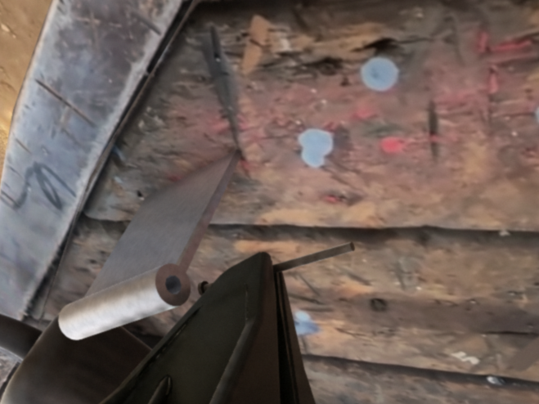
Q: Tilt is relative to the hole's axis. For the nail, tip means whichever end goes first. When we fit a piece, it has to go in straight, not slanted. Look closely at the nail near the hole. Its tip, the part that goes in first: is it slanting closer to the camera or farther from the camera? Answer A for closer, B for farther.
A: A
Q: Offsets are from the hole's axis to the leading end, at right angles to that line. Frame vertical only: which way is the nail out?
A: Toward the bottom
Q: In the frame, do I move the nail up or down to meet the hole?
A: up
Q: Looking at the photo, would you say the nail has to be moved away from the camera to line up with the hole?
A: No
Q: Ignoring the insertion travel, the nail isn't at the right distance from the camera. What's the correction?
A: Bring it closer to the camera.
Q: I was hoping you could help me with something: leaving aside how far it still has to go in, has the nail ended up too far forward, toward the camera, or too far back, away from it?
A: back
